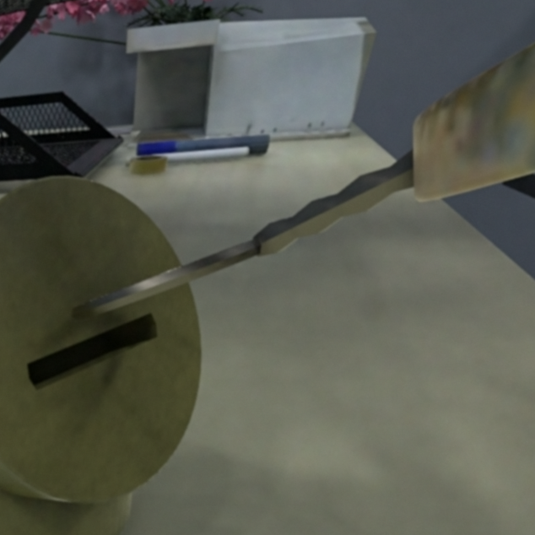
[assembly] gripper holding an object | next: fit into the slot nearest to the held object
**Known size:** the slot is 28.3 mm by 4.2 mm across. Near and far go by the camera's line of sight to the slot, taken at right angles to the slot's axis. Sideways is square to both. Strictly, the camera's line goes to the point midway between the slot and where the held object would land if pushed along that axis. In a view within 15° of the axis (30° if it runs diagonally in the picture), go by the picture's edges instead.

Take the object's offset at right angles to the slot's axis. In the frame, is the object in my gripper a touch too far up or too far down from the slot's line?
up

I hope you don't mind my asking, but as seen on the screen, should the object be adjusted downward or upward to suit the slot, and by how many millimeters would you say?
Downward, 6.3 mm

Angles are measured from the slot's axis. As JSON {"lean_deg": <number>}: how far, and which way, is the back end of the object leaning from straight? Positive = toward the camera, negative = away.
{"lean_deg": 2}

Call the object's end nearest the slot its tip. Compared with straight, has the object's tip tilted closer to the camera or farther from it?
Farther from the camera.

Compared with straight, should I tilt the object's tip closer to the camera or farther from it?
Closer to the camera.

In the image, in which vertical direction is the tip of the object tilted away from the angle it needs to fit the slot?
Up

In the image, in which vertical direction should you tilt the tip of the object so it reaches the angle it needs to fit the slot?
Down

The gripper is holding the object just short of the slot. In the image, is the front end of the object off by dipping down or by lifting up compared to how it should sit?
up
